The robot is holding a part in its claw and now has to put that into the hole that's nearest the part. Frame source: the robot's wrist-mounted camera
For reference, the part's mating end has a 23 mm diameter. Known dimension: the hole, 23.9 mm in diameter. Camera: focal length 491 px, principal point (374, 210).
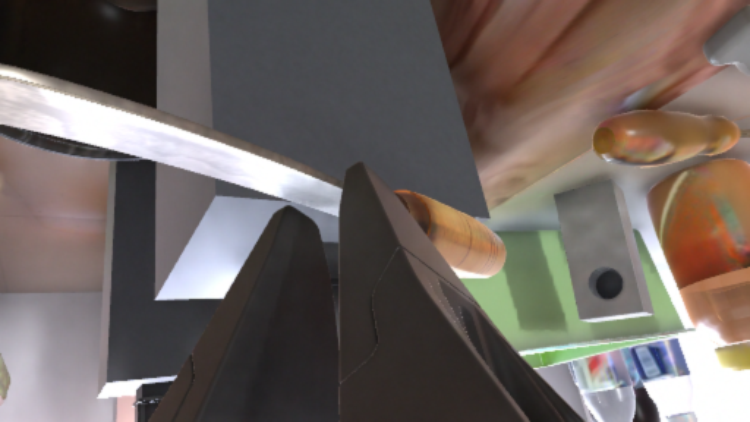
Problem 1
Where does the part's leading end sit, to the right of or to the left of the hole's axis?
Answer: left

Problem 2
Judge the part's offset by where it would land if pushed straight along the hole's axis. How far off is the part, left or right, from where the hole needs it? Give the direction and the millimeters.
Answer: 2.7 mm left

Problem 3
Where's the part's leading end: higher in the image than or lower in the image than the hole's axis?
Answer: lower

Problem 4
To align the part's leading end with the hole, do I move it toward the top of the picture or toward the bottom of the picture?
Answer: up

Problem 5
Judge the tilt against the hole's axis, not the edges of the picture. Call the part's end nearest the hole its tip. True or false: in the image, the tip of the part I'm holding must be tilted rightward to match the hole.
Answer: True

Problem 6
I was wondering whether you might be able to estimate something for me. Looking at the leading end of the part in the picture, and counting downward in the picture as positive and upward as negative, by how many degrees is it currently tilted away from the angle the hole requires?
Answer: -3.6°

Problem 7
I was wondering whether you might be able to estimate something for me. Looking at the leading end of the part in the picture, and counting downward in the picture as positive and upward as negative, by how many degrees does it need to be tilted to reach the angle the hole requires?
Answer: +3.6°
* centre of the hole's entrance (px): (605, 283)
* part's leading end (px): (481, 254)
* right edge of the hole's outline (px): (623, 281)
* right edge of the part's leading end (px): (506, 251)
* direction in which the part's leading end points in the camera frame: [0.47, 0.18, 0.87]

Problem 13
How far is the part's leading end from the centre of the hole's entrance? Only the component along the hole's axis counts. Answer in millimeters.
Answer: Can't tell exactly when looking along the axis: probably 164 to 205 mm. A side view would settle it.
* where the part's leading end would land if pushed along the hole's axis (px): (602, 293)
